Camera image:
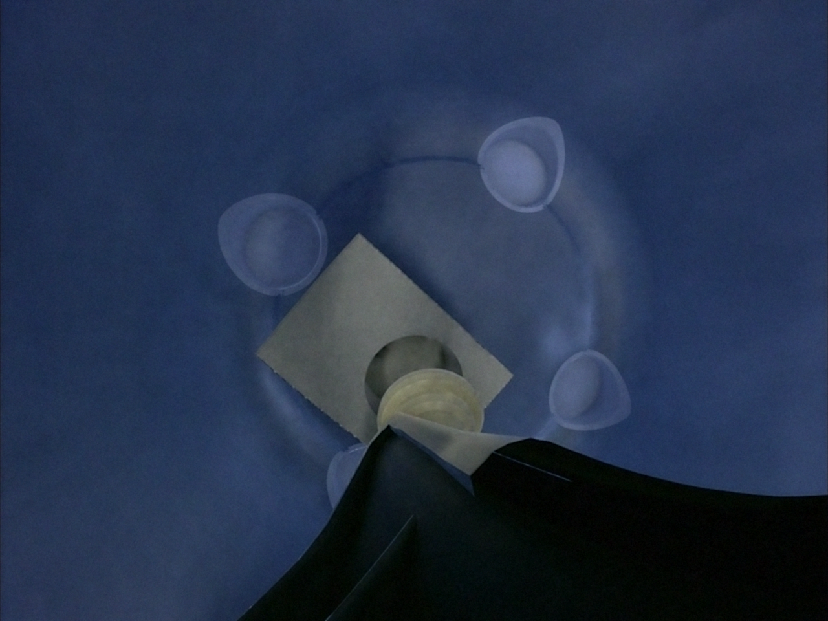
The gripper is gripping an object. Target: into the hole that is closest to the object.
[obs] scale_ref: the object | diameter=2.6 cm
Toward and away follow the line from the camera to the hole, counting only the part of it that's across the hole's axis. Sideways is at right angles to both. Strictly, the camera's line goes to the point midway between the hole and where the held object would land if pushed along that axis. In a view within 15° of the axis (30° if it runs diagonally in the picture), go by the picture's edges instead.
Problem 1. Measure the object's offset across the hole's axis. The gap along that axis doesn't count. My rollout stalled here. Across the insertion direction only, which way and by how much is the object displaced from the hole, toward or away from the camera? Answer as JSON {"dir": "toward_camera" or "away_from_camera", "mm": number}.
{"dir": "away_from_camera", "mm": 1.7}
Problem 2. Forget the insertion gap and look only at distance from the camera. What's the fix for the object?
Move it toward the camera.
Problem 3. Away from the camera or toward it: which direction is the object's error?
Away from the camera.
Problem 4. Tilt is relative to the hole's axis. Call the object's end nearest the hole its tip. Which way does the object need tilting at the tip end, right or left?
Left
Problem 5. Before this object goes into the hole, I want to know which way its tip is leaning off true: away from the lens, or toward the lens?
Toward the lens
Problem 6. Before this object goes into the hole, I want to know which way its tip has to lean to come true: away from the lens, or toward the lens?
Away from the lens
